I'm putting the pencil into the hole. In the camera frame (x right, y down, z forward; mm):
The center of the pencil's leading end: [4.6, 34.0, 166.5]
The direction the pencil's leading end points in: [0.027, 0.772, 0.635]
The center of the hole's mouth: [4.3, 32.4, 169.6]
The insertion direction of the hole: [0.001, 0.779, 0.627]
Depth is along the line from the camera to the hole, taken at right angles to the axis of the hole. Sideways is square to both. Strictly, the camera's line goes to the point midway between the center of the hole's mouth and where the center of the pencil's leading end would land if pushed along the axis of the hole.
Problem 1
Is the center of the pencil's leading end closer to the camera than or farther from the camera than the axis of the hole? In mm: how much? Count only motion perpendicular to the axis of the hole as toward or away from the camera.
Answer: 3.4 mm closer

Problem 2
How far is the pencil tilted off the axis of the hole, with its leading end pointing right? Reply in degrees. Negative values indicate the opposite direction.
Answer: 1

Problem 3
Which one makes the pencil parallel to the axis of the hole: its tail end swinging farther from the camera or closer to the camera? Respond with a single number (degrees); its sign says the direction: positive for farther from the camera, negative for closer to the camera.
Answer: 1
